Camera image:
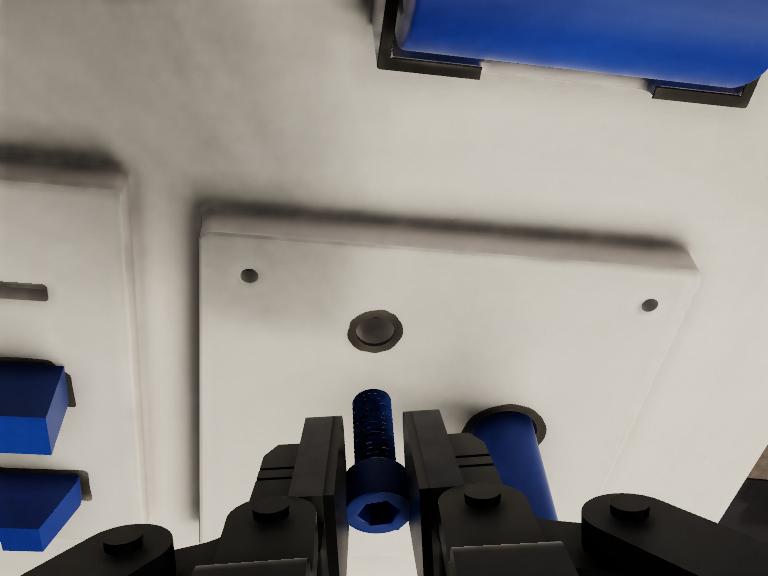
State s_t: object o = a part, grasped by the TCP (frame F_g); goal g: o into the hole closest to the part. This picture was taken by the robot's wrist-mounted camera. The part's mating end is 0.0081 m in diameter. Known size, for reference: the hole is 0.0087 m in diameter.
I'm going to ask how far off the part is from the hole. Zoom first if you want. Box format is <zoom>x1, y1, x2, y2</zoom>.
<zoom>260, 260, 510, 510</zoom>
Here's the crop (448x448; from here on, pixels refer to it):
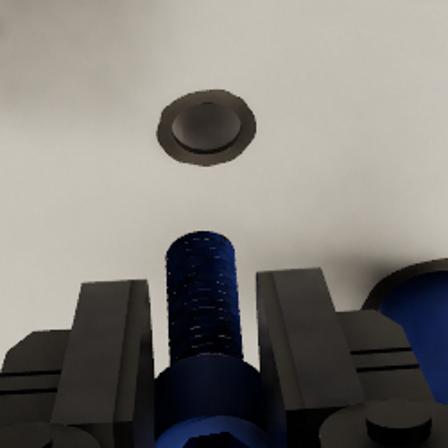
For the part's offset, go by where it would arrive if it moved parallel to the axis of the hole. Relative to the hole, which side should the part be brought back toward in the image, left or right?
Right
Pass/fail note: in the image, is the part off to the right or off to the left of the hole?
Off to the left
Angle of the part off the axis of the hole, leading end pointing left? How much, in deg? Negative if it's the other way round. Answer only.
0
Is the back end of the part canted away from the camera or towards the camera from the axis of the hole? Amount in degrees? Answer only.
0°
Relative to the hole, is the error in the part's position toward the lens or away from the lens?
Away from the lens
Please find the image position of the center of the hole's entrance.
(206, 128)
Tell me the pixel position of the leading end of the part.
(200, 252)
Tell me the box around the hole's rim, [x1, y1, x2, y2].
[171, 102, 241, 154]
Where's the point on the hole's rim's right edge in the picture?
(241, 126)
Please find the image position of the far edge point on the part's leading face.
(201, 276)
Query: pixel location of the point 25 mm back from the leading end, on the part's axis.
(210, 427)
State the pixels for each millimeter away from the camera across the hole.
5.9
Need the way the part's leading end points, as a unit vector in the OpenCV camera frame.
[-0.06, -0.62, 0.78]
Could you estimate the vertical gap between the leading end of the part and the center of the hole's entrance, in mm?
19.9 mm
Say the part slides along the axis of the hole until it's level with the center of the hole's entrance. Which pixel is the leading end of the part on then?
(192, 139)
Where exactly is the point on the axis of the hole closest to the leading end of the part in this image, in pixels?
(215, 242)
